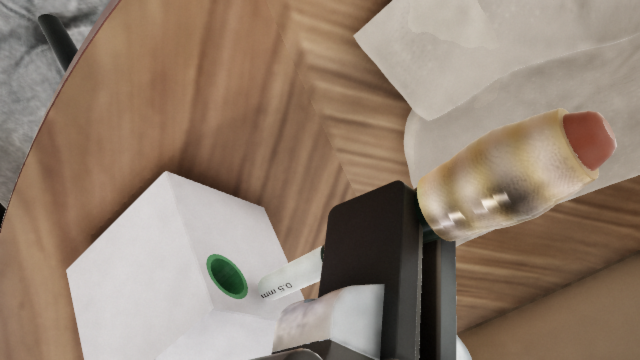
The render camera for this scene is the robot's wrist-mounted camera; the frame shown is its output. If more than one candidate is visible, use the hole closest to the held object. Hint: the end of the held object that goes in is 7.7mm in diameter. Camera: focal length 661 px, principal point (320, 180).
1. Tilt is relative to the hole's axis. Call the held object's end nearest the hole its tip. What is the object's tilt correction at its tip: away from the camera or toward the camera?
The tip needs 16° toward the camera.
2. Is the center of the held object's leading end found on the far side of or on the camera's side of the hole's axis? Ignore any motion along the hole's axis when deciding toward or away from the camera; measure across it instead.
Far side
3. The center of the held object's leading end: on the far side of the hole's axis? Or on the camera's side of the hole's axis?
Far side
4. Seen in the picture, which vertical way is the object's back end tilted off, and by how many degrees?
Down, 11°
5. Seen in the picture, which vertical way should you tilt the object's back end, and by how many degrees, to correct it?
Up, 11°
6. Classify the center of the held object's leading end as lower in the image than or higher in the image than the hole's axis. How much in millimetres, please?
Lower, 8.5 mm
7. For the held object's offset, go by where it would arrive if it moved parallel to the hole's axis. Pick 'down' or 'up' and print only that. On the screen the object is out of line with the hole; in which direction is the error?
down
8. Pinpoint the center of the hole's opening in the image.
(227, 276)
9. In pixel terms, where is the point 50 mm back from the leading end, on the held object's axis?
(424, 215)
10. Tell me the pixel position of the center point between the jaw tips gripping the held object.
(391, 212)
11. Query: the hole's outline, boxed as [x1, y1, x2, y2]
[210, 258, 243, 294]
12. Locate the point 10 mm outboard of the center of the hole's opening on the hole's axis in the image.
(255, 251)
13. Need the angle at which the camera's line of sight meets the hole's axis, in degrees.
60°
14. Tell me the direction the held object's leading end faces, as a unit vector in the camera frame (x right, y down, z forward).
[-0.71, 0.41, 0.57]
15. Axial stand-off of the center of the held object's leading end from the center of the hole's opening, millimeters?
1.7 mm
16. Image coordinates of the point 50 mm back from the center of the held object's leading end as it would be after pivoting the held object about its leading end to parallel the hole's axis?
(414, 163)
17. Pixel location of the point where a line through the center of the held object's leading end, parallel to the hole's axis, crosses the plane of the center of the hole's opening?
(259, 293)
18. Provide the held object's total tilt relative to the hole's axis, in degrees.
19°
